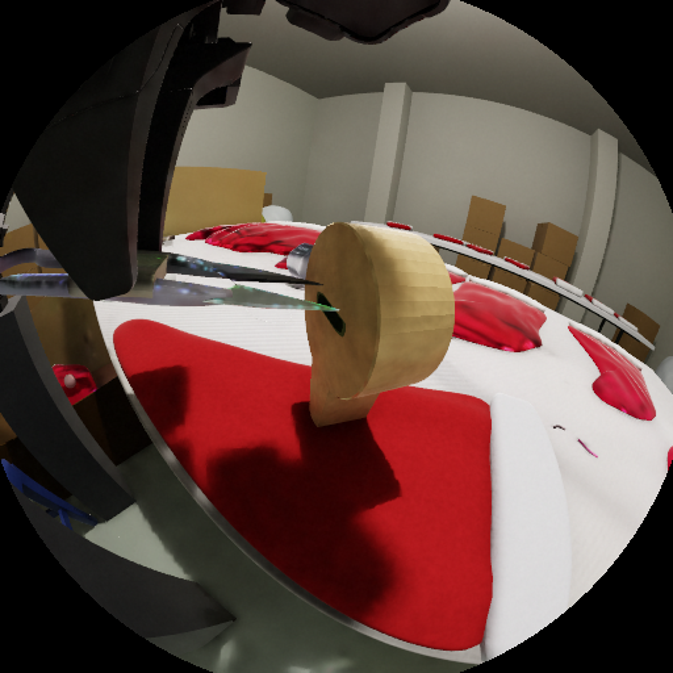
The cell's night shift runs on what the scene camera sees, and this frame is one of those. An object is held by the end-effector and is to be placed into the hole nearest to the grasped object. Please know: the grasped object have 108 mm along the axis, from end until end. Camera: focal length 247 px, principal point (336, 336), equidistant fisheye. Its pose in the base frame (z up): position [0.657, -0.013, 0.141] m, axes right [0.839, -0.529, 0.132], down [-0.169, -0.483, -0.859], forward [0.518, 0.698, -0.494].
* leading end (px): (334, 297)
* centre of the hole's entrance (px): (329, 311)
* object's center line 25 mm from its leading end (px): (250, 284)
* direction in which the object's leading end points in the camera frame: [0.84, 0.06, 0.53]
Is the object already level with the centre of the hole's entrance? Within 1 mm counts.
yes
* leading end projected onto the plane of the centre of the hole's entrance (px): (337, 297)
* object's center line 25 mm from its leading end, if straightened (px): (247, 301)
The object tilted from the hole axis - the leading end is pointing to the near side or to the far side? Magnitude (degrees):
8° to the far side
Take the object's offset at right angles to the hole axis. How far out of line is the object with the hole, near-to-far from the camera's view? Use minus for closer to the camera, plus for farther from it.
-6.8 mm
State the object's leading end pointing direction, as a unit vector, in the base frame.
[0.97, -0.10, -0.20]
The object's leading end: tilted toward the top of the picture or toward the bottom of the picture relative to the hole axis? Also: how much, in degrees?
9° down
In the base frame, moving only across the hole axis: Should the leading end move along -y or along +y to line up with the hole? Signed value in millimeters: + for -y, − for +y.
-4.3
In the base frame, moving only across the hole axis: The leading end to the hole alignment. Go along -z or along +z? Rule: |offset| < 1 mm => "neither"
-z
